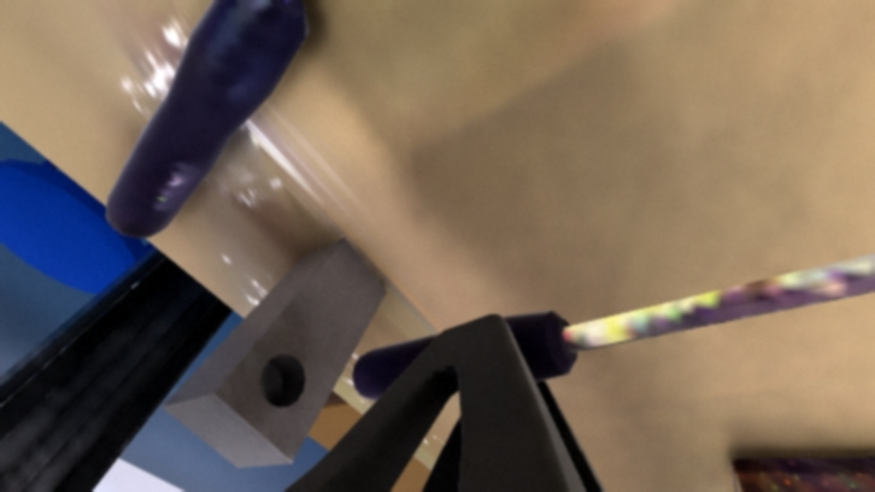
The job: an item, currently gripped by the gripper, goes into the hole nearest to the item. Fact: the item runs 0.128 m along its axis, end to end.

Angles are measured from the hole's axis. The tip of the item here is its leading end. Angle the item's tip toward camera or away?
toward
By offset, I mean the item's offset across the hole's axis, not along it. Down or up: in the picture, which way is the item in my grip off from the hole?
down
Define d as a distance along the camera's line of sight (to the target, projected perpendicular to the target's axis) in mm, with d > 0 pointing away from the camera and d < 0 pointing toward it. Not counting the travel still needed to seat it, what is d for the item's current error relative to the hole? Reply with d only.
2.9
